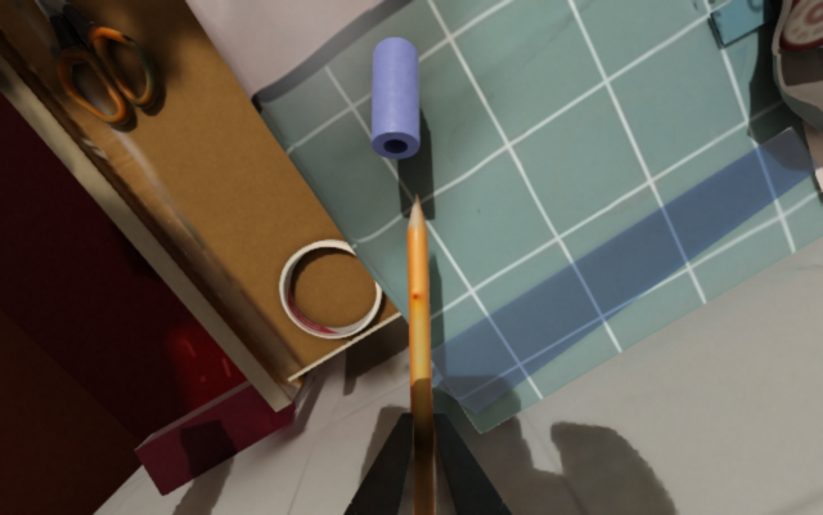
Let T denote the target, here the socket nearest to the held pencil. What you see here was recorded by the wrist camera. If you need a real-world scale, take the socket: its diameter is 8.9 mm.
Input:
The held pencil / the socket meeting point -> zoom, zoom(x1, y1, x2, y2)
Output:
zoom(310, 90, 500, 280)
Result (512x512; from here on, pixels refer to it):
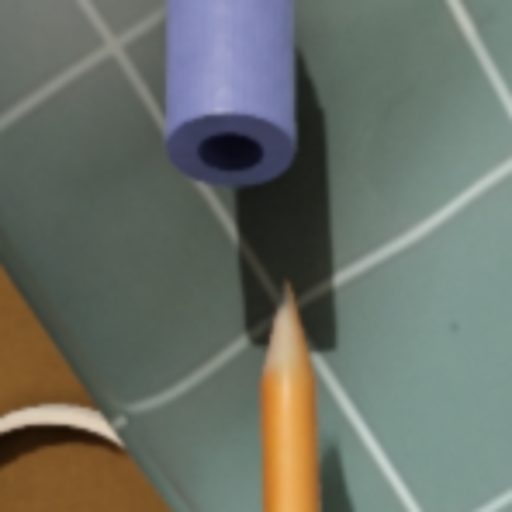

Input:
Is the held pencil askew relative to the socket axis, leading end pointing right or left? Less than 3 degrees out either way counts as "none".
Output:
none

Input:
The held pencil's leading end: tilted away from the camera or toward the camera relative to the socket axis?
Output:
toward

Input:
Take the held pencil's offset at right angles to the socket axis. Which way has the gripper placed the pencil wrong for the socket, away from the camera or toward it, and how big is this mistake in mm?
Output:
Away from the camera, 4.5 mm.

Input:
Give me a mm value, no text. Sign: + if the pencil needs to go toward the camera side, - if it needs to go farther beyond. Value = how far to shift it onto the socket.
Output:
4.5

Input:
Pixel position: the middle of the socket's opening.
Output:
(230, 153)

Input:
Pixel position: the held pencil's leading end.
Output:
(285, 279)

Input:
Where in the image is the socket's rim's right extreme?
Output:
(263, 153)

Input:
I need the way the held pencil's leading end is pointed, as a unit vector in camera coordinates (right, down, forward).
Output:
[-0.02, -1.00, 0.08]

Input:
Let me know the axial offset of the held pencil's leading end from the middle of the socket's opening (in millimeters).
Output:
15.8 mm

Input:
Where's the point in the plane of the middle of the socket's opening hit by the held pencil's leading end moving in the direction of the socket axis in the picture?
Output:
(284, 171)

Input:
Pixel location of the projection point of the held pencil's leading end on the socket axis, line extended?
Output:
(230, 266)

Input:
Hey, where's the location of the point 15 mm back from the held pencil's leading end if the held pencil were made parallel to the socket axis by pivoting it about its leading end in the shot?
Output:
(286, 387)

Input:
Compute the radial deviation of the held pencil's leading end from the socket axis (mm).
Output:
8.7 mm
